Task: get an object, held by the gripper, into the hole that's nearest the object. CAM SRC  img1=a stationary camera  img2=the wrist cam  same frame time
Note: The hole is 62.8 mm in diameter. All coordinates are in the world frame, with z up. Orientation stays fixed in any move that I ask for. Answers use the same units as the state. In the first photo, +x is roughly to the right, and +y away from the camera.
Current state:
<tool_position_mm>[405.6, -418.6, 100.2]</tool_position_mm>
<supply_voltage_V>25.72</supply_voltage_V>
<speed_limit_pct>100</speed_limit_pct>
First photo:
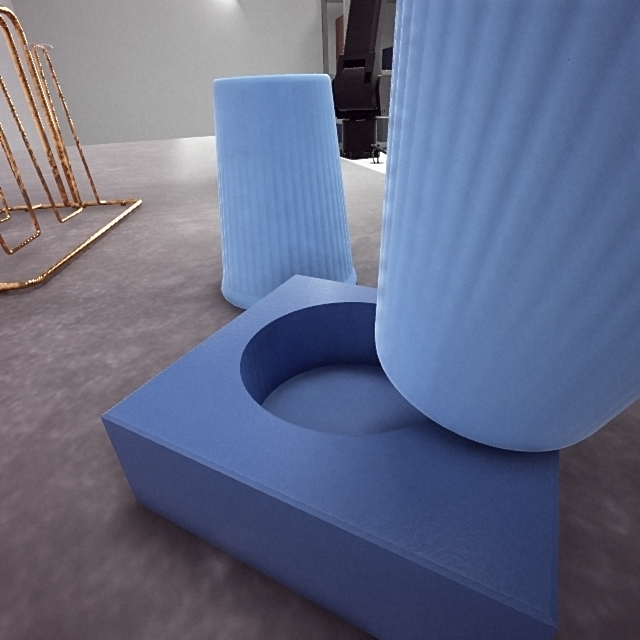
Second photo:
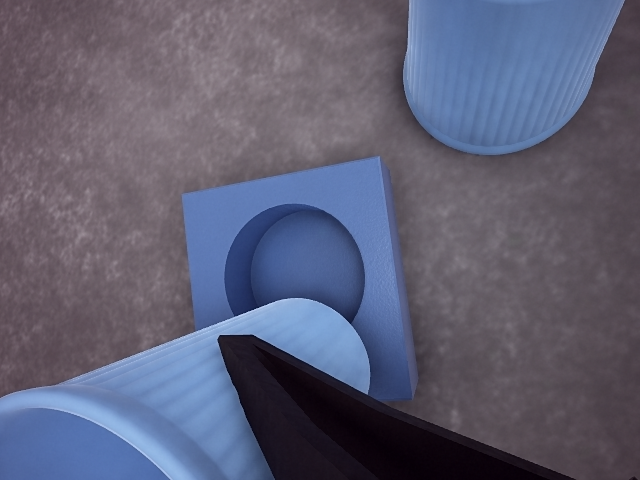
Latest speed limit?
100%
